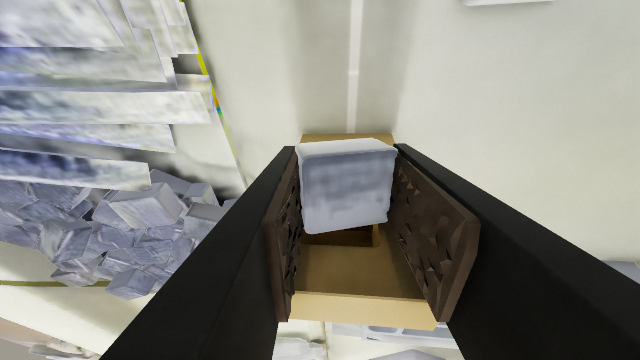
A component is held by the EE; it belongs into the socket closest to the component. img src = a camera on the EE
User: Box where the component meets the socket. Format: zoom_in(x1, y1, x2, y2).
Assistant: zoom_in(240, 100, 420, 280)
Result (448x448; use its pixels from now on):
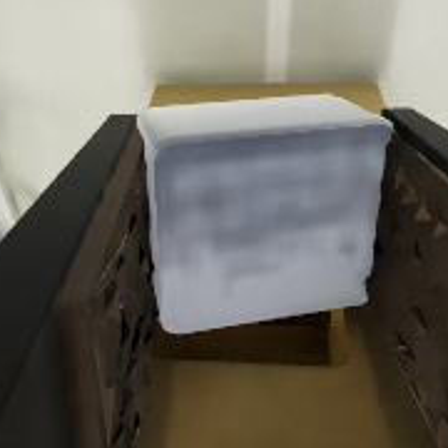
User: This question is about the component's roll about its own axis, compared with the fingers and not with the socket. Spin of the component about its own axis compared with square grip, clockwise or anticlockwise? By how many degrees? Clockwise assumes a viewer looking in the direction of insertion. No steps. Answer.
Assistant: Anticlockwise, 14 deg
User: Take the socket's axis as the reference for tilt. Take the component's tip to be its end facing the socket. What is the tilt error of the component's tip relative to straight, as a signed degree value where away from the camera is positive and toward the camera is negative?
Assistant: -15°
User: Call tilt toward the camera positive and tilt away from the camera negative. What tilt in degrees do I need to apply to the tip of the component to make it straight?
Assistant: -15°
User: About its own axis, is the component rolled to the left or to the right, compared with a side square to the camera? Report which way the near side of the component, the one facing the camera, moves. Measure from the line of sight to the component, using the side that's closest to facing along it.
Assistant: Right
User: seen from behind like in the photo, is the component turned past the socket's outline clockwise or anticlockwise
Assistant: anticlockwise
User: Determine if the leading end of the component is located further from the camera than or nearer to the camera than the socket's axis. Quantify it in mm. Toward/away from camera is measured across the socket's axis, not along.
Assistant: 0 mm
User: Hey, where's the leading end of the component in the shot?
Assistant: (255, 289)
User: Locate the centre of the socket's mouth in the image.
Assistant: (233, 308)
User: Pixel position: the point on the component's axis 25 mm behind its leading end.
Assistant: (258, 131)
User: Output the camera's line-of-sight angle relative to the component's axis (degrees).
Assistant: 57 deg
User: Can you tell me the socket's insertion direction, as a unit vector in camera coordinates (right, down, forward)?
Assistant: [0.05, 0.78, 0.63]
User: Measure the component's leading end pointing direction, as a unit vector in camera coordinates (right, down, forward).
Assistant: [0.03, 0.92, 0.40]
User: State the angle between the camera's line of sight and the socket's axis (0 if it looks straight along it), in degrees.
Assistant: 39 deg
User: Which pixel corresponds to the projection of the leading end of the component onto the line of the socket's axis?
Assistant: (233, 289)
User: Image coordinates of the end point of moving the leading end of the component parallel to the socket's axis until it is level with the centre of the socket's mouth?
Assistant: (254, 309)
